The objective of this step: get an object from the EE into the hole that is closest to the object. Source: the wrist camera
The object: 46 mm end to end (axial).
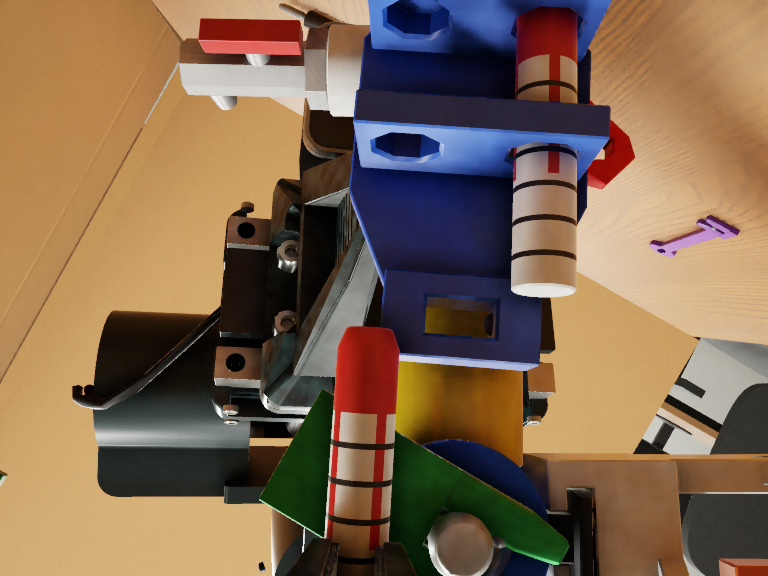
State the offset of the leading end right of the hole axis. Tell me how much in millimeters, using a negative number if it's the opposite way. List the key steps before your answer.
Leading end at (369, 327), hole at (407, 147)
Gap along the axis ≈ 26.8 mm
Pushed straight in, it lands at (382, 153)
Its miss has a component of 23.9 px left
Scale that way ≈ 6.65 px/mm
Offset = 23.9 / 6.65 = 3.6 mm
Answer: -3.6
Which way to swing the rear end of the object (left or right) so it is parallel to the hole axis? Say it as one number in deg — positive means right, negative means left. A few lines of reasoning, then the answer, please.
Leading end at (369, 327)
30 mm back along its center line: (356, 541)
If it were straight, that would be at (354, 545)
The difference has a component of 1.8 px right
At about 7.22 px/mm, that's 1.8 / 7.22 = 0.2 mm
Its rear end leans asin(0.2 / 30) = 0° that way
Answer: 0
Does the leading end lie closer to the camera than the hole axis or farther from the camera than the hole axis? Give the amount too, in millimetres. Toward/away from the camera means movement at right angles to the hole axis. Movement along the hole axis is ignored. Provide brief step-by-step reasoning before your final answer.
Leading end at (369, 327), hole at (407, 147)
Gap along the axis ≈ 26.8 mm
Pushed straight in, it lands at (382, 153)
Its miss has a component of 7.5 px farther from the camera
Scale that way ≈ 2.56 px/mm
Offset = 7.5 / 2.56 = 2.9 mm
Answer: 2.9 mm farther
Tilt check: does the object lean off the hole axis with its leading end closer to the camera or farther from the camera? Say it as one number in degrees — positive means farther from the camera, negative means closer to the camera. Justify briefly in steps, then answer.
Leading end at (369, 327)
30 mm back along its center line: (356, 541)
If it were straight, that would be at (354, 545)
The difference has a component of 2.8 px farther from the camera
At about 1.36 px/mm, that's 2.8 / 1.36 = 2.1 mm
Its rear end leans asin(2.1 / 30) = 4° that way, so its leading end points closer to the camera
Answer: -4
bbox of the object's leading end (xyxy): [343, 325, 396, 330]
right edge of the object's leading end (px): (396, 329)
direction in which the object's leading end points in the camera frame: [0.06, -0.99, 0.12]
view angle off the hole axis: 68°
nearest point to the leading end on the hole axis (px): (395, 327)
